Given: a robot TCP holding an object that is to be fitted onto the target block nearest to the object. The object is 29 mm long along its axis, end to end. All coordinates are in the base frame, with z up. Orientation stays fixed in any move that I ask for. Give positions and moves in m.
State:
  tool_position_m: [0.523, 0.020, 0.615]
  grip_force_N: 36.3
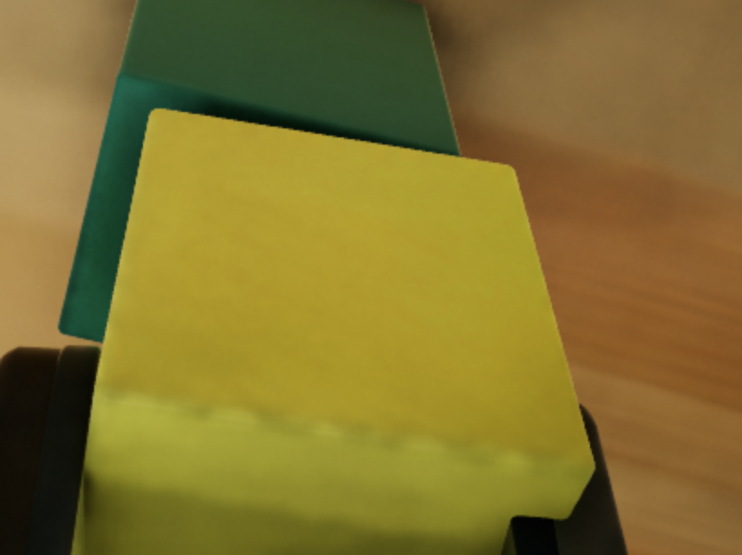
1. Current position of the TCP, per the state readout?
[0.523, 0.020, 0.615]
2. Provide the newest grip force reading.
36.3 N
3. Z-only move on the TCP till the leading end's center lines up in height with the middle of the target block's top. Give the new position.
[0.523, 0.020, 0.613]
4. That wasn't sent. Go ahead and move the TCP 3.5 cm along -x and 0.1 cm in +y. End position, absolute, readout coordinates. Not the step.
[0.488, 0.021, 0.615]
